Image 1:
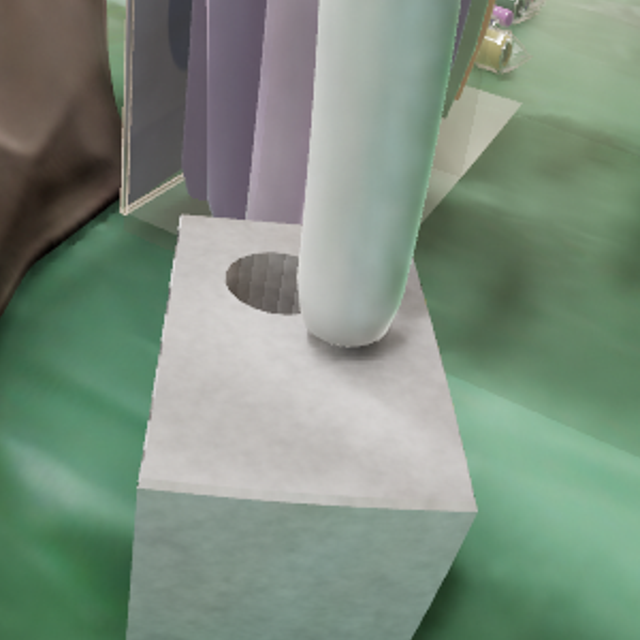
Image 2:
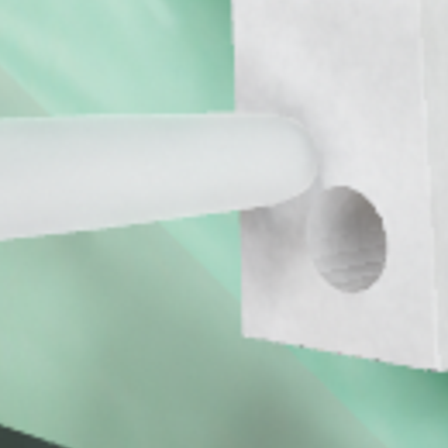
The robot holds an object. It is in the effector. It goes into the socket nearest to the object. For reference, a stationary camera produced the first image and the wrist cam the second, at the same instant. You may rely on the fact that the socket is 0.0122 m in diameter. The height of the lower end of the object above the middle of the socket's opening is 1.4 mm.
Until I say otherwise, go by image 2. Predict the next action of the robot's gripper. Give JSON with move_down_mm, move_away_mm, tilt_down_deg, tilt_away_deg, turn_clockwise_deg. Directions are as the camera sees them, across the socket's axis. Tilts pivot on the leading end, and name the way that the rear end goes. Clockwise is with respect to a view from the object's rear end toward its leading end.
{"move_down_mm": 10.3, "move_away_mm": -4.4, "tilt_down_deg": 1, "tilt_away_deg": 2, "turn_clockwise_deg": 0}
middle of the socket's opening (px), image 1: (279, 282)
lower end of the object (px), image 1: (343, 327)
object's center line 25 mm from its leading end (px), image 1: (378, 102)
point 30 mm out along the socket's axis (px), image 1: (313, 22)
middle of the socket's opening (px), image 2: (345, 238)
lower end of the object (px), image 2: (294, 156)
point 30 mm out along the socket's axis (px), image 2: (176, 269)
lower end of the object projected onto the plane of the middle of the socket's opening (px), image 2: (301, 155)
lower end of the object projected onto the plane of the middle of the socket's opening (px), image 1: (340, 338)

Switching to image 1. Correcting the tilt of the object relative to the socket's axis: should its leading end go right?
no

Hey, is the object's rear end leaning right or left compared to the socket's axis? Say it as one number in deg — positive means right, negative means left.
-1.8

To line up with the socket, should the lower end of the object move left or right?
left
